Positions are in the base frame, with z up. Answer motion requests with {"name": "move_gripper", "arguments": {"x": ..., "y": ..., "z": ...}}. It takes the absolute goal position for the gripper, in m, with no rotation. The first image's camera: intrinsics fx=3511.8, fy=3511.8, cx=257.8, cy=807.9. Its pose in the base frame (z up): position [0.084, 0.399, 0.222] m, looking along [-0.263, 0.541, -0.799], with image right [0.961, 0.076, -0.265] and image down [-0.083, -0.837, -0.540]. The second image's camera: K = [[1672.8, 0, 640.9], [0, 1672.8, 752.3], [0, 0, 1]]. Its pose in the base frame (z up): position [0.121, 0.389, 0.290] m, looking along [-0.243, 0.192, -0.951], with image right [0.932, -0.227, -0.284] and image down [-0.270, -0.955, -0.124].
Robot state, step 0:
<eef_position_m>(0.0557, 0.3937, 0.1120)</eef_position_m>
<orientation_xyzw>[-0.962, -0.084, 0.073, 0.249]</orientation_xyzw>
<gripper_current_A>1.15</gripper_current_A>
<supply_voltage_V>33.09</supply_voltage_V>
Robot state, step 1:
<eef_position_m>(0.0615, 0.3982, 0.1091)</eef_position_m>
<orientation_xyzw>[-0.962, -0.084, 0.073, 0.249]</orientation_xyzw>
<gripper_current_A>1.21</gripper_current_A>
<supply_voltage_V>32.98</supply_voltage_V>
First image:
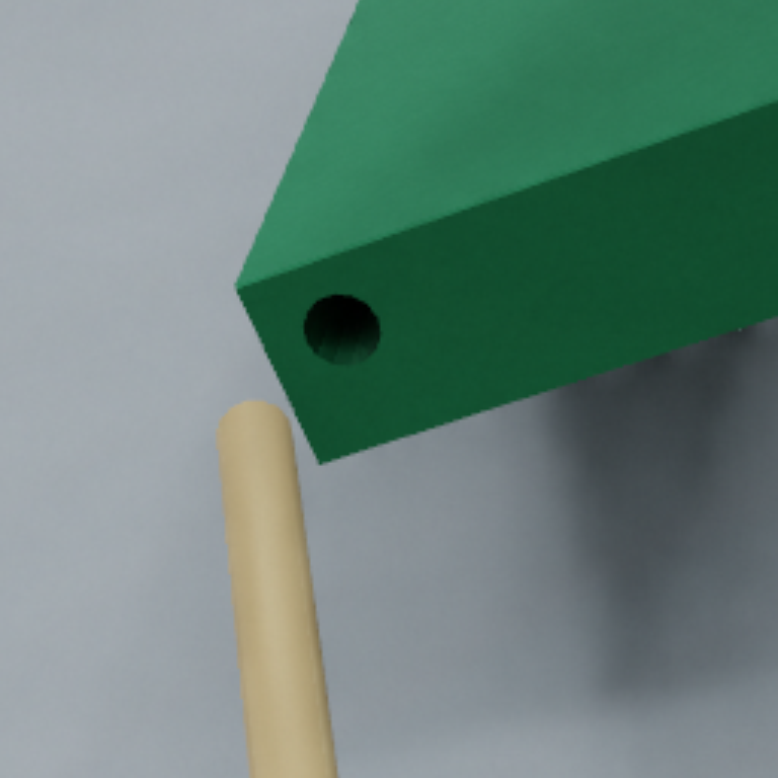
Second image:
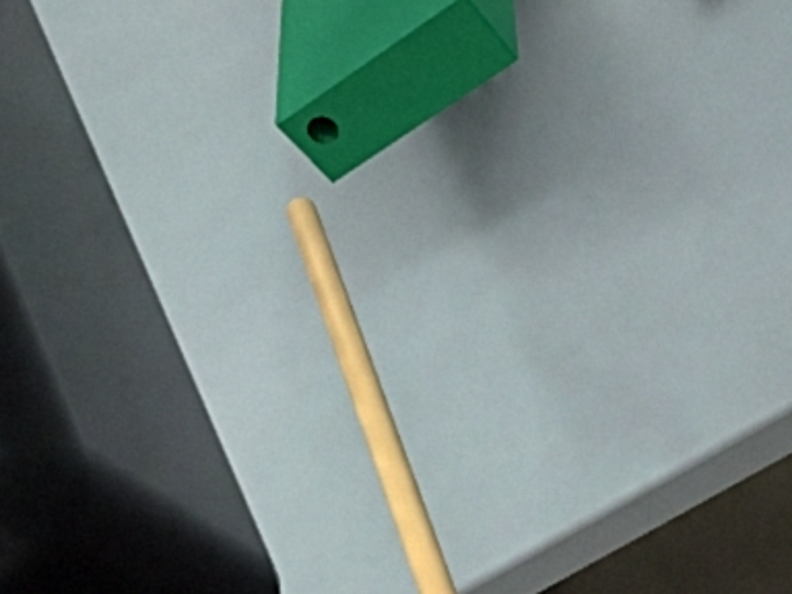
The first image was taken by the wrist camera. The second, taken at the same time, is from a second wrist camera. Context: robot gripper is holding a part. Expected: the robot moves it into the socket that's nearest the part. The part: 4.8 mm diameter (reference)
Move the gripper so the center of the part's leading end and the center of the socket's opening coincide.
{"name": "move_gripper", "arguments": {"x": 0.0602, "y": 0.4243, "z": 0.0883}}
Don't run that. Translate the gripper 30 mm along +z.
{"name": "move_gripper", "arguments": {"x": 0.0615, "y": 0.3982, "z": 0.1391}}
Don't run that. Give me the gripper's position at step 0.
(0.0557, 0.3937, 0.1120)
